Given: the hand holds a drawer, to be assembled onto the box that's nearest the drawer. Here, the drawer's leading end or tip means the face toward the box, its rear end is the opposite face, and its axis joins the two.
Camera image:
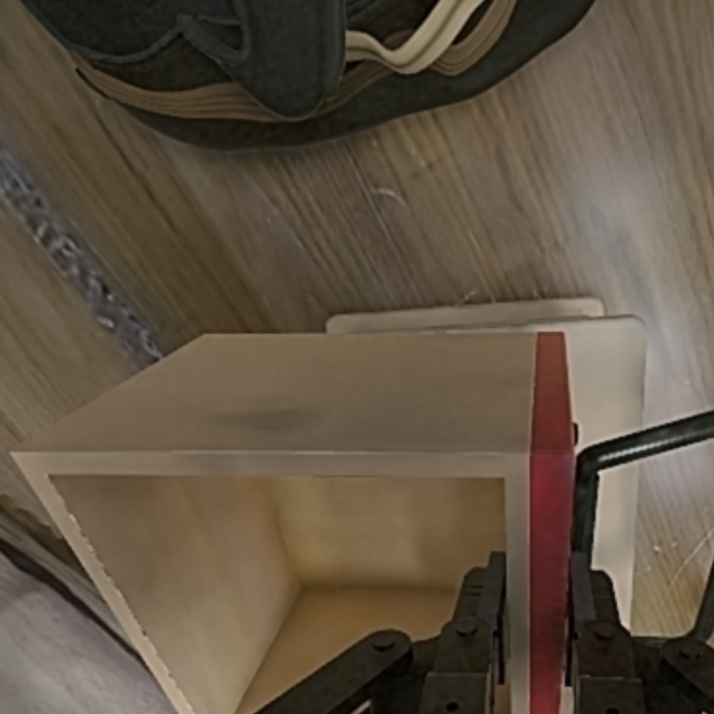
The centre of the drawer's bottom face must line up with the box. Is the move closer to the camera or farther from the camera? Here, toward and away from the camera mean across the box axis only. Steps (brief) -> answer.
Leading end at (405, 486), box at (470, 515)
Gap along the axis ≈ 18.1 mm
Pushed straight on, it lands at (411, 471)
Its miss has a component of 29.1 px closer to the camera
Scale that way ≈ 2.16 px/mm
Offset = 29.1 / 2.16 = 13.5 mm
Answer: farther
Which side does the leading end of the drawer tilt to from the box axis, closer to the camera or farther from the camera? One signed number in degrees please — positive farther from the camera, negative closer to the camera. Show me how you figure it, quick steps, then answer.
Leading end at (405, 486)
50 mm back along its center line: (376, 560)
If it were straight, that would be at (385, 541)
The difference has a component of 22.2 px farther from the camera
At about 2.71 px/mm, that's 22.2 / 2.71 = 8.2 mm
Its rear end leans asin(8.2 / 50) = 9° that way, so its leading end points closer to the camera
Answer: -9
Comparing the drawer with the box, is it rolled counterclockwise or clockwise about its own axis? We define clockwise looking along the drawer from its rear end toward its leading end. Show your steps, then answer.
Across its leading end, its midline runs from (256, 484) to (559, 487)
Matched to the box, that would run from (259, 491) to (559, 481)
So it's rolled about 3° clockwise
Answer: clockwise
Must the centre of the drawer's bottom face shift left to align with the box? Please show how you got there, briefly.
Leading end at (405, 486), box at (470, 515)
Gap along the axis ≈ 18.1 mm
Pushed straight on, it lands at (411, 471)
Its miss has a component of 66.4 px left
Scale that way ≈ 2.33 px/mm
Offset = 66.4 / 2.33 = 28.5 mm
Answer: no
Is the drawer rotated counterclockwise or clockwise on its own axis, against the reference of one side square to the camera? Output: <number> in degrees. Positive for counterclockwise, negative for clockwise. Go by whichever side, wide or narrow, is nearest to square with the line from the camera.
27
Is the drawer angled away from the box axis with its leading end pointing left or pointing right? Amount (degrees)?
right, 2 deg
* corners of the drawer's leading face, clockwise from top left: (203, 332), (565, 331), (554, 598), (295, 593)
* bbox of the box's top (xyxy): [250, 315, 649, 659]
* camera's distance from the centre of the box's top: 25.1 cm
